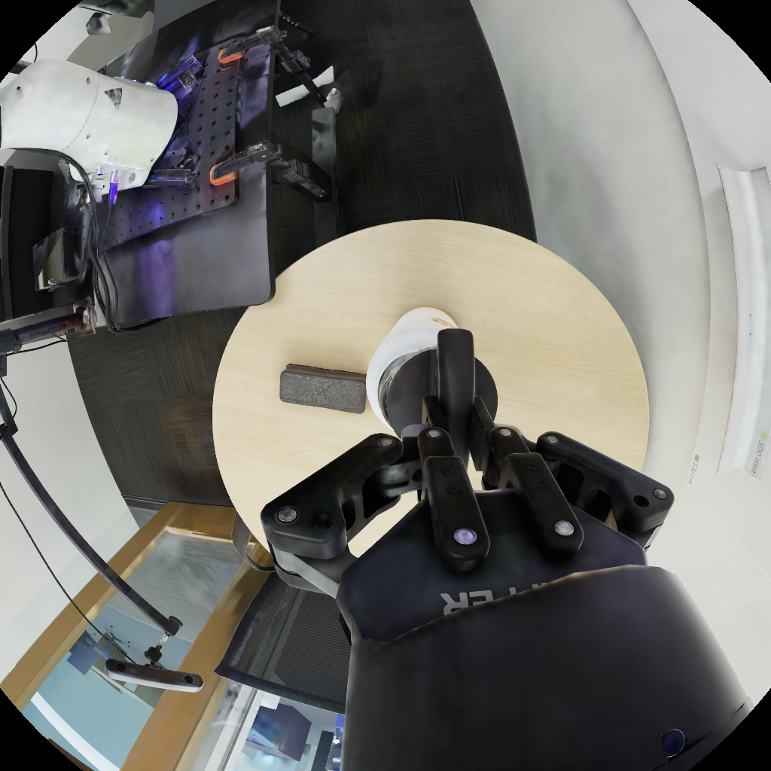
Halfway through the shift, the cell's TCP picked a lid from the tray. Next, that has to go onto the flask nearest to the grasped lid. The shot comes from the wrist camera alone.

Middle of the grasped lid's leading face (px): x=439, y=397
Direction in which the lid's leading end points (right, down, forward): [0.03, -0.19, 0.98]
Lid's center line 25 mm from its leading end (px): x=444, y=407
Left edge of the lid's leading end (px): x=387, y=398
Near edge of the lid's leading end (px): x=438, y=345
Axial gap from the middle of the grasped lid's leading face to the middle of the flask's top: 6 mm
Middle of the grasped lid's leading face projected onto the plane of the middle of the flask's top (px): x=439, y=394
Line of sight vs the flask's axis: 21°
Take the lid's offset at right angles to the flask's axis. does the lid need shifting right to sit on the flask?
no
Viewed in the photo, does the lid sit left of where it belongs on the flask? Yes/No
No
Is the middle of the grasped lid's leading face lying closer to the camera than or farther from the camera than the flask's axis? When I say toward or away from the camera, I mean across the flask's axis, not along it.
Closer
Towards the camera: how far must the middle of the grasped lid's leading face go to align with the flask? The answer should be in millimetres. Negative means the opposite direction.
-6
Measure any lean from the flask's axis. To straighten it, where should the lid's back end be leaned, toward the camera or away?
It should be leaned away from the camera.
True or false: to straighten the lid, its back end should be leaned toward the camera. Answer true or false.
false
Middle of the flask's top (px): x=421, y=402
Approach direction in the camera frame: [0.13, -0.31, 0.94]
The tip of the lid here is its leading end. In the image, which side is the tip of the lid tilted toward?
Left
